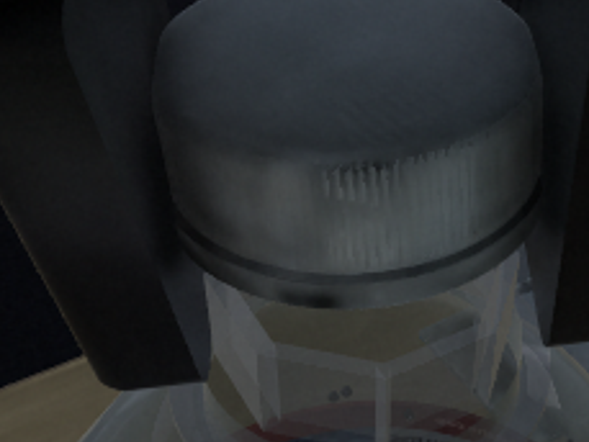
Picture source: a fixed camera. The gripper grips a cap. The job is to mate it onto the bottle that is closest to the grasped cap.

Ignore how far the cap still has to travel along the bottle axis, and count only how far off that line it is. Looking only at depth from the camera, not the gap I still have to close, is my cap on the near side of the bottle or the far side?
It's on the far side.
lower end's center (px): [365, 181]
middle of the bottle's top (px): [369, 263]
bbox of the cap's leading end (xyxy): [166, 81, 548, 312]
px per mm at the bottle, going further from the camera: 8.8
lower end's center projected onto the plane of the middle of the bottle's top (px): [364, 217]
